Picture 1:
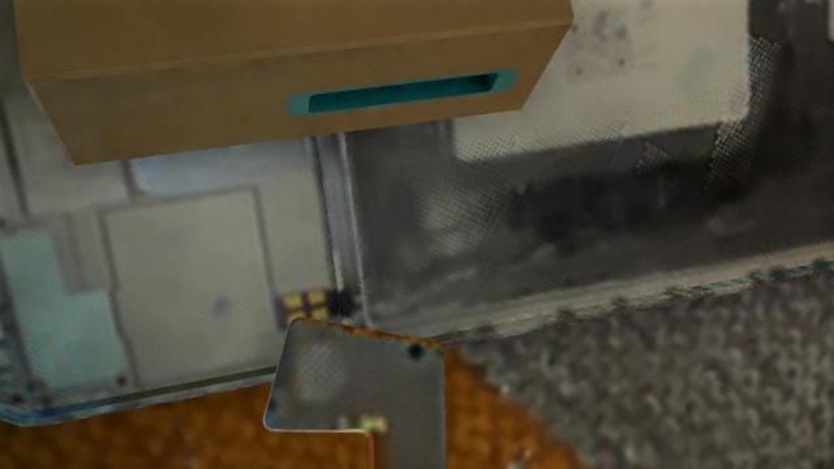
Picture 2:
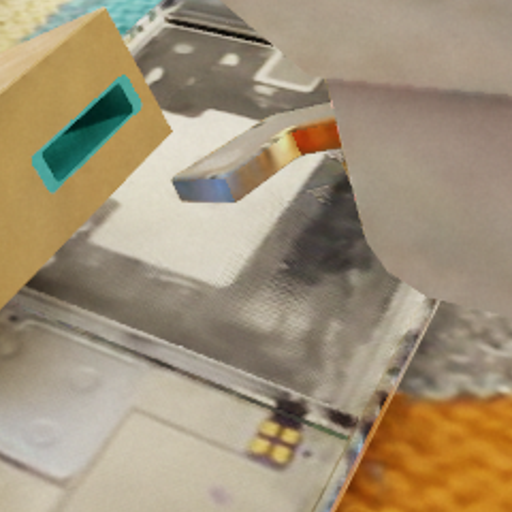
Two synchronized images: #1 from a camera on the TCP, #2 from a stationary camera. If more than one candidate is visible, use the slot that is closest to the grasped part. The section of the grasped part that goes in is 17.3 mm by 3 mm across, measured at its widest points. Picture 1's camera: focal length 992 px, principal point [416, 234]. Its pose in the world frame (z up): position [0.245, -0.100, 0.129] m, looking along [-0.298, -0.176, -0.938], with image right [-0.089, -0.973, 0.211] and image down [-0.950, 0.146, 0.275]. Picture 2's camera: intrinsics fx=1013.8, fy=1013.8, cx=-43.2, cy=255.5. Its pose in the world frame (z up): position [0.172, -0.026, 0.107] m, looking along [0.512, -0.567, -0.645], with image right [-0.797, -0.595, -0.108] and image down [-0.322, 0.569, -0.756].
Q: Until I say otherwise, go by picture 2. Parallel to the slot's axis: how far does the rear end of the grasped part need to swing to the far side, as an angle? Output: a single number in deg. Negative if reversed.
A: 12
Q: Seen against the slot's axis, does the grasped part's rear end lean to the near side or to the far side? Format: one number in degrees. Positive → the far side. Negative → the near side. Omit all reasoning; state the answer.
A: -12
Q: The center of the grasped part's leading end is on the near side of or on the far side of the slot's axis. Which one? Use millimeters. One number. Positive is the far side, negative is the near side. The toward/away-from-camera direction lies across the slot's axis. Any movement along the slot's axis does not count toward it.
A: -5.1
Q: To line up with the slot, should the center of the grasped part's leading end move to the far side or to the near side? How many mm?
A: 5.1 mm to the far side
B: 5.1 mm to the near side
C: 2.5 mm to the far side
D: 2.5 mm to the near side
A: A
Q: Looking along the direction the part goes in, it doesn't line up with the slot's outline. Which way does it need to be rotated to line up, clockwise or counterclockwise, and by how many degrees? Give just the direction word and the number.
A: counterclockwise 6
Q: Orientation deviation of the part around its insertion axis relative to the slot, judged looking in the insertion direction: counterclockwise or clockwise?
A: clockwise
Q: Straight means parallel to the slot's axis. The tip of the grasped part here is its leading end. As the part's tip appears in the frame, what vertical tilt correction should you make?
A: Tip tilted down
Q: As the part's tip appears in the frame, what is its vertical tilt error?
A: Tip tilted up
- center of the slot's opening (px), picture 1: [403, 93]
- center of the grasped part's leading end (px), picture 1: [362, 323]
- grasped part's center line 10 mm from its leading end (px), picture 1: [358, 428]
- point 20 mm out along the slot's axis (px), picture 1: [443, 289]
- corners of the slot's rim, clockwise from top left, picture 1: [309, 95], [499, 72], [490, 91], [308, 113]
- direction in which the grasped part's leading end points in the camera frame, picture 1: [0.02, -0.95, 0.31]
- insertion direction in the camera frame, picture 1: [-0.19, -0.95, 0.25]
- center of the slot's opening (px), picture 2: [89, 131]
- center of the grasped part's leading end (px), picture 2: [216, 161]
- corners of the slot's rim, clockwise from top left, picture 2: [40, 153], [118, 81], [134, 110], [58, 183]
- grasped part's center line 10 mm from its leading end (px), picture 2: [284, 149]
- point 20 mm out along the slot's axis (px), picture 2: [217, 89]
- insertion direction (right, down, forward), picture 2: [-0.61, 0.14, 0.78]
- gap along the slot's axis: 21.0 mm
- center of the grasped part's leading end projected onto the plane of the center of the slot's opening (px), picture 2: [79, 196]
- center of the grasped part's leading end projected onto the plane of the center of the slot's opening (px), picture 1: [326, 123]
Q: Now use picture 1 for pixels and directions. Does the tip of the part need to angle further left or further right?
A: Further left
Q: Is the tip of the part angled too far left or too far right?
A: Too far right
